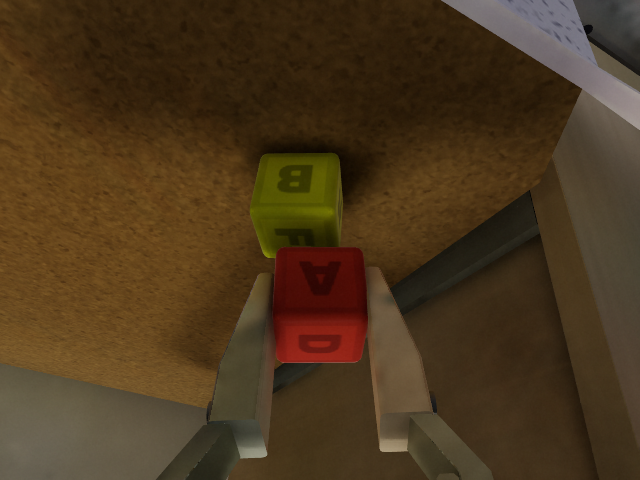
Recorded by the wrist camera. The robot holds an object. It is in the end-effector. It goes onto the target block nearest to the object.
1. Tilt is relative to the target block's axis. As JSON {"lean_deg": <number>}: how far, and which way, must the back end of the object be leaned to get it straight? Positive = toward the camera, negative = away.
{"lean_deg": -6}
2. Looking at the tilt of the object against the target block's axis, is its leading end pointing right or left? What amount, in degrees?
left, 5°
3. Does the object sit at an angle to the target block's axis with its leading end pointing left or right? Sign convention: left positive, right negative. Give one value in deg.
5
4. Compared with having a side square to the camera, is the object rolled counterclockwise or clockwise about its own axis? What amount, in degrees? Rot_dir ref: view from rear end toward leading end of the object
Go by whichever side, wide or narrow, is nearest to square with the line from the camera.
clockwise, 2°
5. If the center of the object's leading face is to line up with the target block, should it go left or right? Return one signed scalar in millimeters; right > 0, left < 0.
-10.9
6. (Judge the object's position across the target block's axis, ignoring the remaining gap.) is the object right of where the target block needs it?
yes
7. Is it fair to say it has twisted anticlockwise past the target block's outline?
No
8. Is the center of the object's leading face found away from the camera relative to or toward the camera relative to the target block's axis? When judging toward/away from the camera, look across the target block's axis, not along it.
away
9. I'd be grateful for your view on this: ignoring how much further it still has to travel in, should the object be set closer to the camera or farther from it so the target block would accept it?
closer
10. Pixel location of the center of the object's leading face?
(318, 270)
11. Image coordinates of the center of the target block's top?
(295, 238)
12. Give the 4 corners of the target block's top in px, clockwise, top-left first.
(249, 213), (331, 214), (337, 260), (264, 259)
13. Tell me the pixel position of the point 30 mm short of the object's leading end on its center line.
(320, 333)
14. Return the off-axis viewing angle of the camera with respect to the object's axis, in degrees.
52°
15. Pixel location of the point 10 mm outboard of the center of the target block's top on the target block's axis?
(293, 258)
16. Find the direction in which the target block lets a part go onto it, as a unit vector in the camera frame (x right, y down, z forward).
[0.08, -0.81, 0.58]
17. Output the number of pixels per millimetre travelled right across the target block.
2.4
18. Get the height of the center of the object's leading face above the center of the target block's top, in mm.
8.7 mm
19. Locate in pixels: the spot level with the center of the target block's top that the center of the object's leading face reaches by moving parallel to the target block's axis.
(320, 253)
